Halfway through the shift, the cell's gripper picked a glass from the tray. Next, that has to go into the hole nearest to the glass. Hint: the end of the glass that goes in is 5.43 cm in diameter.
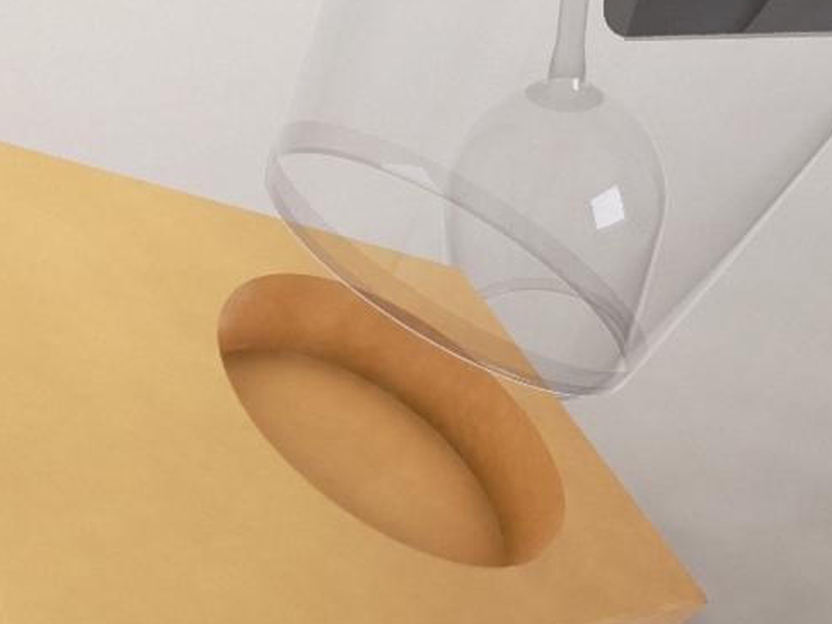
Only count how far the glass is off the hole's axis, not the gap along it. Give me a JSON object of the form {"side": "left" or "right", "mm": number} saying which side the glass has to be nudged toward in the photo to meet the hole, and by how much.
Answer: {"side": "right", "mm": 5.8}

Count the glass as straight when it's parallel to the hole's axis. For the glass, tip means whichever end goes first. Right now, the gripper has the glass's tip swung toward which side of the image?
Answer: Right

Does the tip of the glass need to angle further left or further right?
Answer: Further left

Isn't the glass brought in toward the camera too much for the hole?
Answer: No
